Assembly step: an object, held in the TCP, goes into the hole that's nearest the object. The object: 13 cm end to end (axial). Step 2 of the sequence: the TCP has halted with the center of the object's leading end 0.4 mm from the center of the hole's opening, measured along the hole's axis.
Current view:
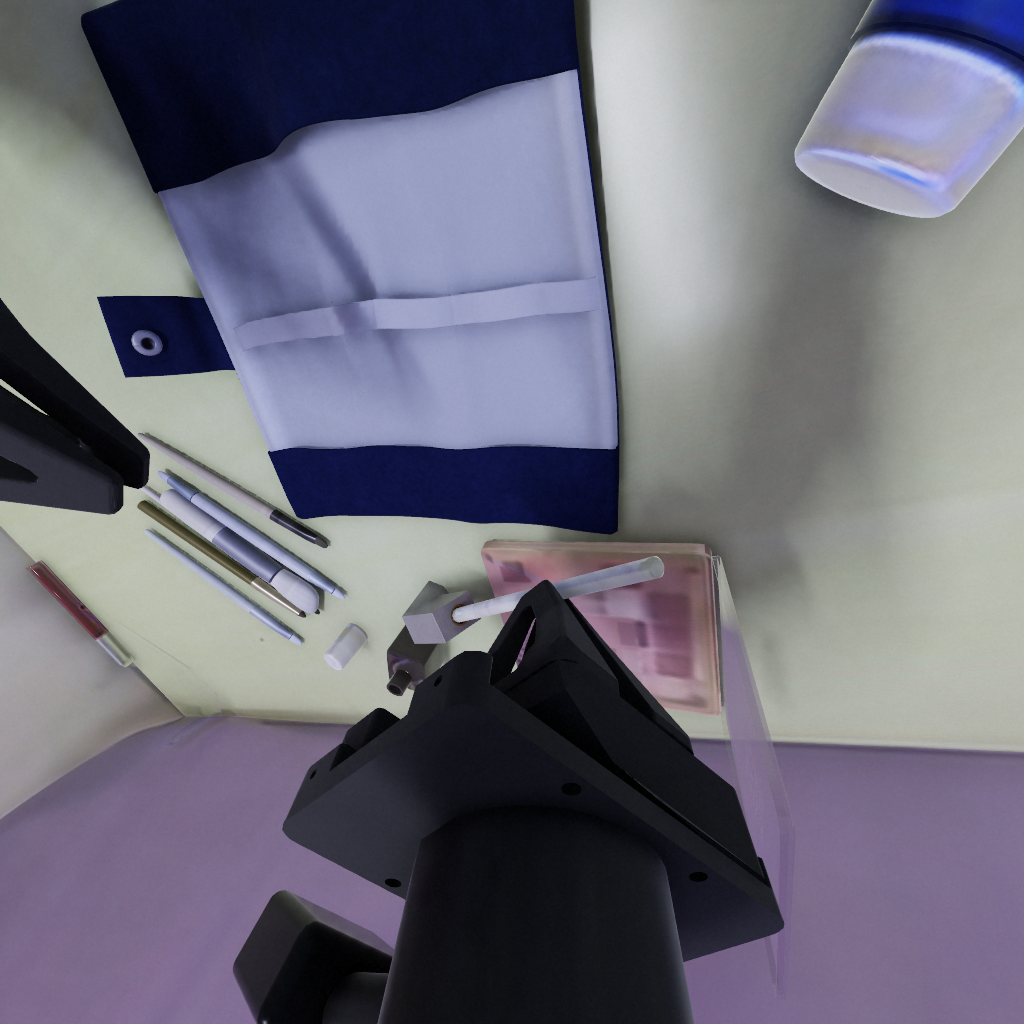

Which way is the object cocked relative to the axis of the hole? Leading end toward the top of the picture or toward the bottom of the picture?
Down
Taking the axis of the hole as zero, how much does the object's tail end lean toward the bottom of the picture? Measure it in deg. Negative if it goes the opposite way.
-4.0
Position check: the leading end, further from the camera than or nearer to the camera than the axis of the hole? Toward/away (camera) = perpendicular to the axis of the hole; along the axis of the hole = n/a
Nearer
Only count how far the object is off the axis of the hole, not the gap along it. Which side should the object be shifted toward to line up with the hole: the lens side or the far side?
the far side
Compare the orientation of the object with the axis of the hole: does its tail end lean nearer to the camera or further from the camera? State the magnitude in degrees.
1.3° nearer
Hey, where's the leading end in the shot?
[457, 615]
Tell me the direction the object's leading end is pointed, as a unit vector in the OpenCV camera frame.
[-0.58, 0.28, 0.77]
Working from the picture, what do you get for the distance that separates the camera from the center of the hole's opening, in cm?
26.7 cm
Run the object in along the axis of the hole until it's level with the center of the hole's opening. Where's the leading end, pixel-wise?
[457, 615]
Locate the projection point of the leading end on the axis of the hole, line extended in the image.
[460, 614]
